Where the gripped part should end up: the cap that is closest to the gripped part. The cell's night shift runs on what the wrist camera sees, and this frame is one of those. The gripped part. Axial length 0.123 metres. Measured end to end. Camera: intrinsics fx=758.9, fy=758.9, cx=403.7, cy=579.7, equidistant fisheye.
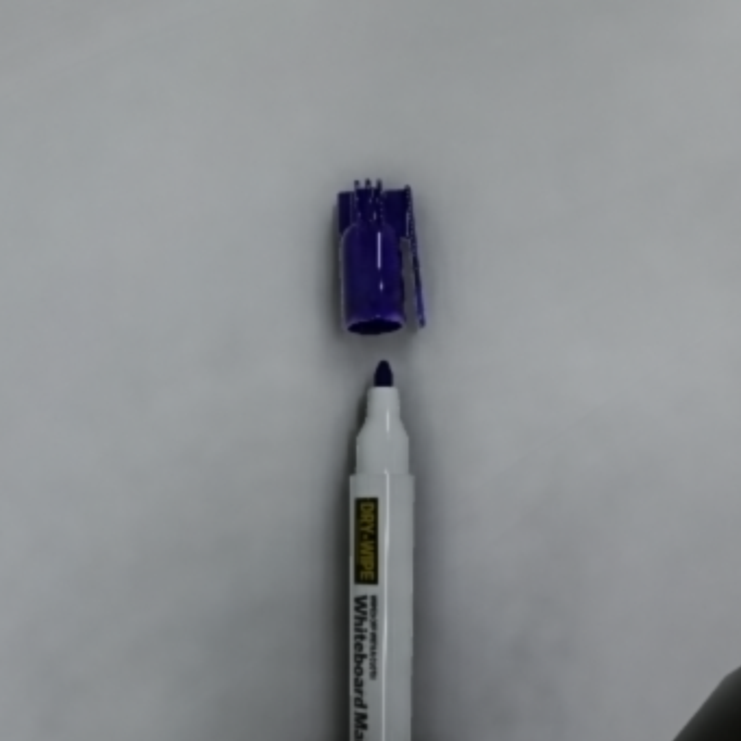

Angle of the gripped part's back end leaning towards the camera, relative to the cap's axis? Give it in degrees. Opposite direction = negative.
0
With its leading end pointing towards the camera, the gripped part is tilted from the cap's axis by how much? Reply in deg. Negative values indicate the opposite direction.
0
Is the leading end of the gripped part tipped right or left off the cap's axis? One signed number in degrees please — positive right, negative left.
4
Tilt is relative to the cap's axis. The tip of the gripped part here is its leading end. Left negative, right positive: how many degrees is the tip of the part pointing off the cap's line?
4°
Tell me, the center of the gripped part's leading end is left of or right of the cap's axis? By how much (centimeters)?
right, 0.17 cm
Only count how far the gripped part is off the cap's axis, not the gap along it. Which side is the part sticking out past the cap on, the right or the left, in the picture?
right
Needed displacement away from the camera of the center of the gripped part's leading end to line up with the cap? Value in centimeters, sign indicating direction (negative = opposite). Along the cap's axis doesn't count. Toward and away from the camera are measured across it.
0.00
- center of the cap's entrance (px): (374, 327)
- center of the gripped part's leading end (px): (383, 359)
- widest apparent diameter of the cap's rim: 54 px
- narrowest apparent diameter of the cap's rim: 15 px
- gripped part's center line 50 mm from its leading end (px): (381, 565)
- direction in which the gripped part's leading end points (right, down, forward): [0.01, -1.00, -0.04]
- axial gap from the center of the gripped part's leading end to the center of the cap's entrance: 0.85 cm
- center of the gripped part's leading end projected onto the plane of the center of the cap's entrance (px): (381, 326)
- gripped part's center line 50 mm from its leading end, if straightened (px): (394, 565)
